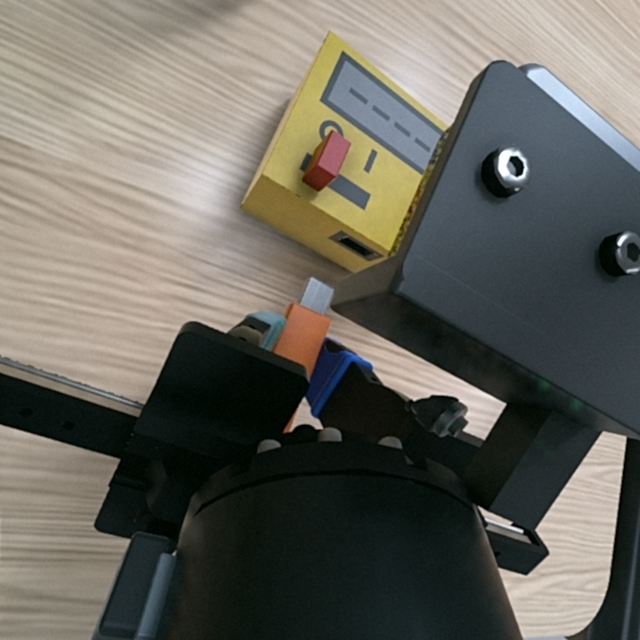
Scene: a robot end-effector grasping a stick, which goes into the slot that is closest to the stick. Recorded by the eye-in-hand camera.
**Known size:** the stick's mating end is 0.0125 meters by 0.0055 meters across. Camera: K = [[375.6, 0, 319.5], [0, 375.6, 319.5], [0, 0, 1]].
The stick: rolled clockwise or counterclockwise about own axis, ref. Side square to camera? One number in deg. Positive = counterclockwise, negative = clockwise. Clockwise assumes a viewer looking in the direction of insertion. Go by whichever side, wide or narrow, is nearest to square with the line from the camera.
-16
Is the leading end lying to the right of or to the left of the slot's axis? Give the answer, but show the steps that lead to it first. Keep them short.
Leading end at x=321, y=282, slot at x=355, y=246
Gap along the axis ≈ 21.9 mm
Pushed straight in, it lands at x=339, y=239
Its miss has a component of 18.3 px left
Scale that way ≈ 2.19 px/mm
Offset = 18.3 / 2.19 = 8.4 mm
So: Left
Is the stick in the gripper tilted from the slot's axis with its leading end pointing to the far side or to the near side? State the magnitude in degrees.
Far side, 1°
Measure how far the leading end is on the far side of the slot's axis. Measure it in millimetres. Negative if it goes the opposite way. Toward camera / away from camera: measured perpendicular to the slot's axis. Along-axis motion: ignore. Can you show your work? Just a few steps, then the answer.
Leading end at x=321, y=282, slot at x=355, y=246
Gap along the axis ≈ 21.9 mm
Pushed straight in, it lands at x=339, y=239
Its miss has a component of 0.9 px to the near side
Scale that way ≈ 0.85 px/mm
Offset = 0.9 / 0.85 = 1.1 mm
So: -1.1
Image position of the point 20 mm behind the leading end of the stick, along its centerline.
x=305, y=323
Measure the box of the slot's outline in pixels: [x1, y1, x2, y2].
[338, 237, 372, 255]
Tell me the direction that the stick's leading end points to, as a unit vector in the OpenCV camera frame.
[0.36, -0.92, 0.18]
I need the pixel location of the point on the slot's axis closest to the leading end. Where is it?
x=338, y=289
